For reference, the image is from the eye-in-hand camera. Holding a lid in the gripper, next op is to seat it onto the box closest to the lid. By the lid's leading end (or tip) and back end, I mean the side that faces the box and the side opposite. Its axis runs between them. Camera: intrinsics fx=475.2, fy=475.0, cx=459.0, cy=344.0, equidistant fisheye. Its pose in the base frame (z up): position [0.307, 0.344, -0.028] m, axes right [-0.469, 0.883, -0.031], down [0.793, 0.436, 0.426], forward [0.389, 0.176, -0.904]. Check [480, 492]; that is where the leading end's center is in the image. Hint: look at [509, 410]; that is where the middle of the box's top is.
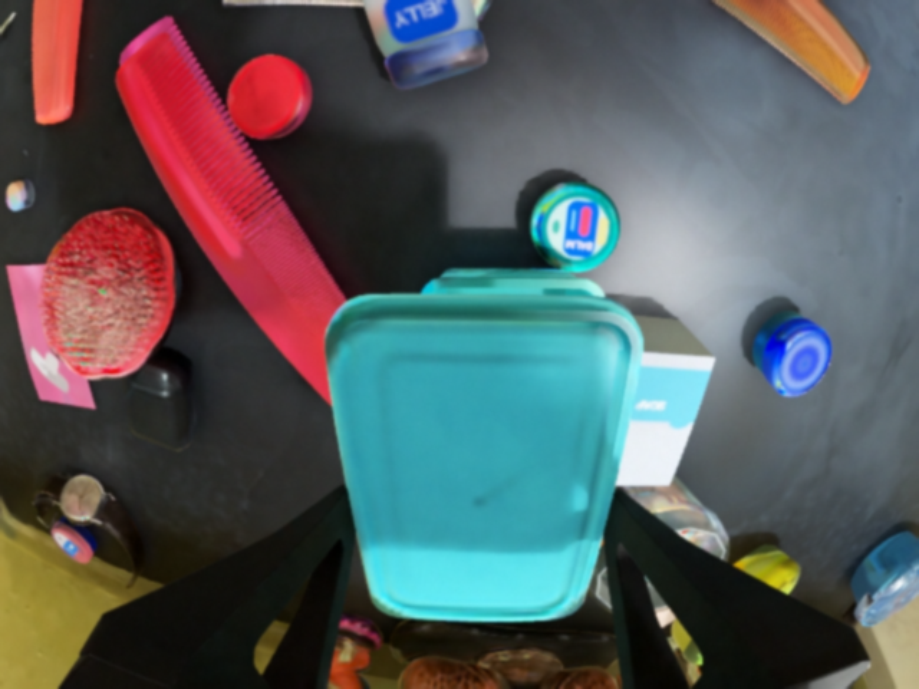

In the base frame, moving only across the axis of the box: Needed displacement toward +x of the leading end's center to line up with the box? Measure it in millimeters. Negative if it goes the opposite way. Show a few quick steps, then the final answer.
Move to the right ≈ 10.6 mm, along [-0.55, 0.84, 0.00]
Move further from the camera ≈ 17.2 mm, along [0.84, 0.55, 0.00]
x: 10.6 × -0.55 + 17.2 × 0.84 = 8.6 mm
Answer: 8.6
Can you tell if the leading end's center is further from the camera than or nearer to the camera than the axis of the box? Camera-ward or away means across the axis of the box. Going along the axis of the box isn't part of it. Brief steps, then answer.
Leading end at [480, 492], box at [509, 410]
Gap along the axis ≈ 65.2 mm
Pushed straight on, it lands at [479, 374]
Its miss has a component of 38.1 px nearer to the camera
Scale that way ≈ 2.21 px/mm
Offset = 38.1 / 2.21 = 17.2 mm
Answer: nearer
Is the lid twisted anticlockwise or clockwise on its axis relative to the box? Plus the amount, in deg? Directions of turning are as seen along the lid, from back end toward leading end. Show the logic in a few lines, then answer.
Across its leading end, its midline runs from [352, 488] to [608, 490]
Matched to the box, that would run from [352, 488] to [608, 490]
So it's rolled about 0°
Answer: 0°
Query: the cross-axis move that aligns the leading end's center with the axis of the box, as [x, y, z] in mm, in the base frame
[8.6, 18.3, 0.0]
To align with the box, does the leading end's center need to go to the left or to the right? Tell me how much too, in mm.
right, 10.6 mm
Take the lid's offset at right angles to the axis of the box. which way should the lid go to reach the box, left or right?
right
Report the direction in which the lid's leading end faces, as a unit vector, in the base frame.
[0.01, 0.01, -1.00]
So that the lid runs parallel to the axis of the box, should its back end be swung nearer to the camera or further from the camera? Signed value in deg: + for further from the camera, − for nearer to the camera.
1
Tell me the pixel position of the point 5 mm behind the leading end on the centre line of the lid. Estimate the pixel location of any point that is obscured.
[480, 505]
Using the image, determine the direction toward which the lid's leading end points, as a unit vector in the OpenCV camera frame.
[0.03, -0.41, 0.91]
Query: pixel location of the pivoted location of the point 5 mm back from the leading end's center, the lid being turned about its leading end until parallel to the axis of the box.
[480, 506]
